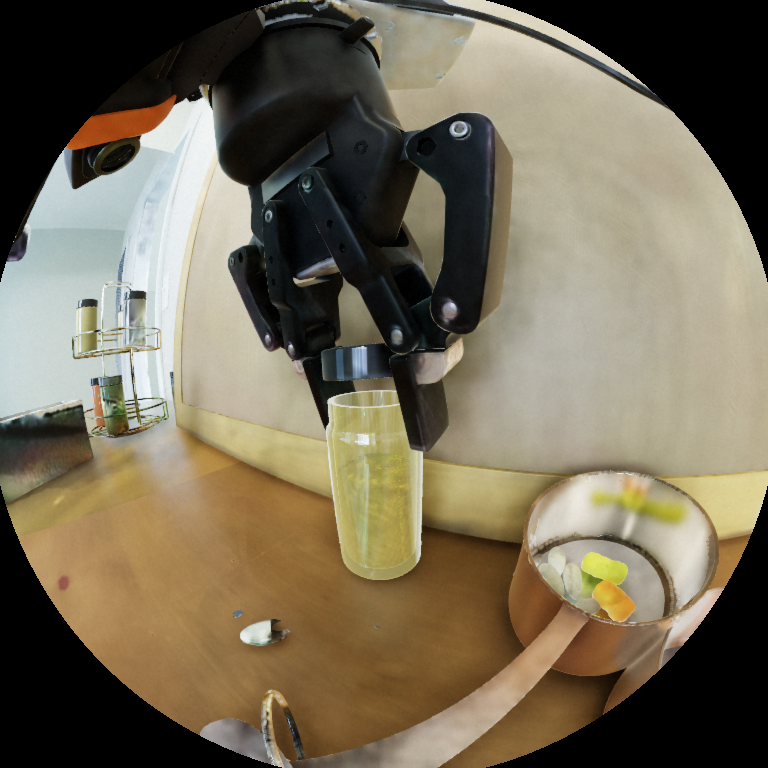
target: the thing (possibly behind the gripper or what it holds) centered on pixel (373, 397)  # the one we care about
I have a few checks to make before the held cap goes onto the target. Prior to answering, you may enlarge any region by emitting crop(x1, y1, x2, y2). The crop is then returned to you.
crop(250, 270, 440, 460)
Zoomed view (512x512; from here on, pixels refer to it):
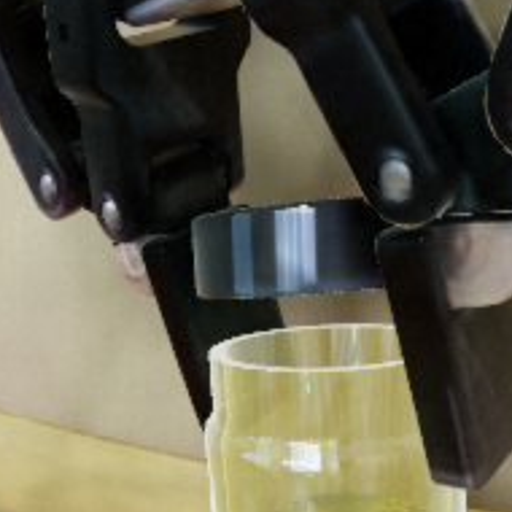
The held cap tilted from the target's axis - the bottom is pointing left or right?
right
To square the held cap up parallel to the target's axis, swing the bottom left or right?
left
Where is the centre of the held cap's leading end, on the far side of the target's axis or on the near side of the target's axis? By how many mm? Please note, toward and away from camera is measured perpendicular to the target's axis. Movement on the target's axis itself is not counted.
Hard to tell from this view: somewhere between 4 mm to the near side and 6 mm to the far side. A closer look or another angle would help.
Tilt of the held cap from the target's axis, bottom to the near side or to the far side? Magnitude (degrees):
3.2 degrees to the near side
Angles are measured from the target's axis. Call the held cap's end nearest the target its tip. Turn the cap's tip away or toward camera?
away
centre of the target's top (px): (331,344)
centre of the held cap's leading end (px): (337,284)
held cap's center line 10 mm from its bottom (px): (332,221)
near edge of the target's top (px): (332,371)
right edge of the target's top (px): (454,338)
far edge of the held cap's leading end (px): (336,279)
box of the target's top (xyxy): [208, 324, 453, 371]
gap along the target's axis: 9 mm
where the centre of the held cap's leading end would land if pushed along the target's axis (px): (340,342)
